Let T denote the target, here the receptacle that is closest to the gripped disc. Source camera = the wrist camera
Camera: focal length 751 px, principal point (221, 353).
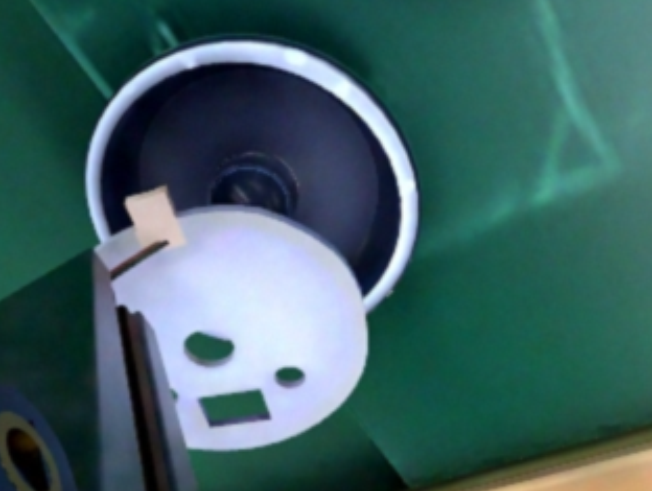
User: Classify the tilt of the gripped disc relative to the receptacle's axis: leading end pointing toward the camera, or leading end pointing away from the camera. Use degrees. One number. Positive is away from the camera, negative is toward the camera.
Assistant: -1
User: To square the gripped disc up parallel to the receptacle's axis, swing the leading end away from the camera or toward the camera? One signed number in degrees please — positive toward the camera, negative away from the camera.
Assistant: -1
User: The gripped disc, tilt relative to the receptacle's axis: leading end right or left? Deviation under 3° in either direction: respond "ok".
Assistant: Left
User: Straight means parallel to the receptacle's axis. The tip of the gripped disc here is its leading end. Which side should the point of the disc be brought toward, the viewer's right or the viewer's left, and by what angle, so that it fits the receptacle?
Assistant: The viewer's right, 9°
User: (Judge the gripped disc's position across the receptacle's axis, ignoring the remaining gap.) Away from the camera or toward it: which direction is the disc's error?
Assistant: Away from the camera.
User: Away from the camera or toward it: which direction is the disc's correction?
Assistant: Toward the camera.
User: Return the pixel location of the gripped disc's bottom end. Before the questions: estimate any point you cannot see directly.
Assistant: (203, 334)
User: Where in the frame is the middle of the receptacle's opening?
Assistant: (245, 214)
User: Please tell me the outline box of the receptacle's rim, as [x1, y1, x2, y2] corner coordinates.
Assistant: [102, 62, 398, 332]
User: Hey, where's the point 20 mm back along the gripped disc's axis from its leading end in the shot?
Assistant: (191, 424)
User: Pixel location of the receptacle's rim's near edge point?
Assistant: (299, 74)
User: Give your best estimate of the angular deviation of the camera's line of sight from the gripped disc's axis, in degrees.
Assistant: 44°
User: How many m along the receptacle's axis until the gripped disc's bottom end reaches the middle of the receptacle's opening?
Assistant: 0.0309 m
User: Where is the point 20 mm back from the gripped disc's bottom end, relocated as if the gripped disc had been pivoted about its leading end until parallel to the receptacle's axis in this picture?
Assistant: (172, 416)
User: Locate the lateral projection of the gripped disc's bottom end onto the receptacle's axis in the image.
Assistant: (209, 307)
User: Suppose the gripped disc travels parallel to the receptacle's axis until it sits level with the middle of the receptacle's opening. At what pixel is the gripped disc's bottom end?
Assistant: (239, 240)
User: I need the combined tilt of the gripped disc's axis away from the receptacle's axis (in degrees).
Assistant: 9°
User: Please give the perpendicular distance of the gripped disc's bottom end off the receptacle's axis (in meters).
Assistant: 0.0061 m
